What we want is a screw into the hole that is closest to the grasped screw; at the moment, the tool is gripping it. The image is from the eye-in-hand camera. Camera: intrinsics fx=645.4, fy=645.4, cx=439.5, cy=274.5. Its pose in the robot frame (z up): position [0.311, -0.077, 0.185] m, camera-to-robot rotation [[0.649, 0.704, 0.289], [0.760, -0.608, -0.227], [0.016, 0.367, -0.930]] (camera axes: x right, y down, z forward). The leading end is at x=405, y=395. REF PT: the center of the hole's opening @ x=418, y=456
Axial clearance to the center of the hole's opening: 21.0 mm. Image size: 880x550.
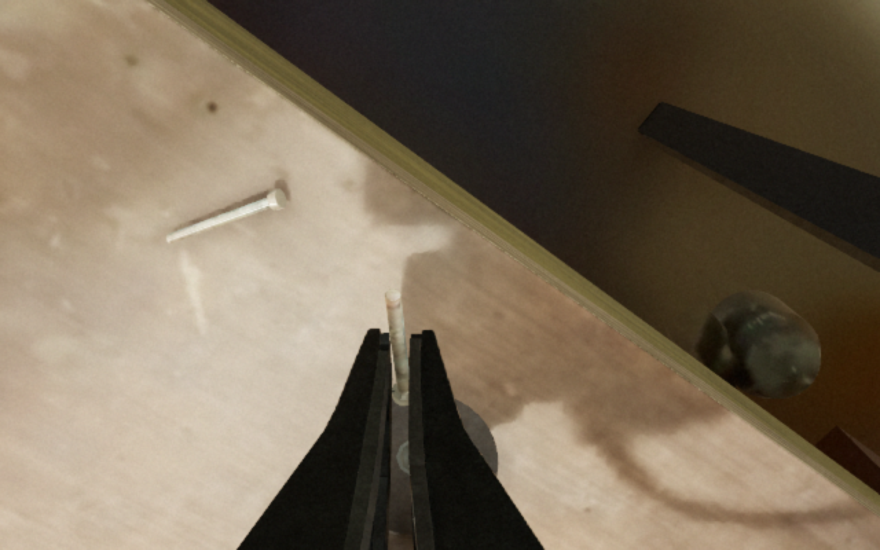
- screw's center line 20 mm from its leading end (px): x=399, y=350
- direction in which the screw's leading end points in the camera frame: [0.03, 0.67, 0.74]
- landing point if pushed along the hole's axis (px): x=408, y=438
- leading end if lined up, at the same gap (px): x=416, y=415
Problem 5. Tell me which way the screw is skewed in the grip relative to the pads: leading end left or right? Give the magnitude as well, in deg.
right, 2°
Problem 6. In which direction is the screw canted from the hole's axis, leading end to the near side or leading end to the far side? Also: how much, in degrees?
far side, 2°
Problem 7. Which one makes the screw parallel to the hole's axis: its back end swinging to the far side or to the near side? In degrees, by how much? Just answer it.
far side, 2°
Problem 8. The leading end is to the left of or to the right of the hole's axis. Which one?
left
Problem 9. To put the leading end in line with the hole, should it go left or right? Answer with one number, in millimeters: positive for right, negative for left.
3
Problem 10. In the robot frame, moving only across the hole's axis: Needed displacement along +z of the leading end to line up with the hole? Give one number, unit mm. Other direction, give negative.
5
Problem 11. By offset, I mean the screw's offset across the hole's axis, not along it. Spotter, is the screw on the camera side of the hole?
No
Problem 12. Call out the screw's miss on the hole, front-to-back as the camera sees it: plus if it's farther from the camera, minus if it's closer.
+6 mm
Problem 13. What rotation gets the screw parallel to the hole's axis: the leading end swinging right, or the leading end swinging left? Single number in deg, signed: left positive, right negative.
1
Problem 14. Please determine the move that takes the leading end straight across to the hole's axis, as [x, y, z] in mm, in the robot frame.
[3.7, 0.7, 5.3]
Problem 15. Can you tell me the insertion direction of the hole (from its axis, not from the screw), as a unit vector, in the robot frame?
[0.70, -0.59, -0.40]
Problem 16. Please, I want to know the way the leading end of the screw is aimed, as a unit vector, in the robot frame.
[0.70, -0.56, -0.44]
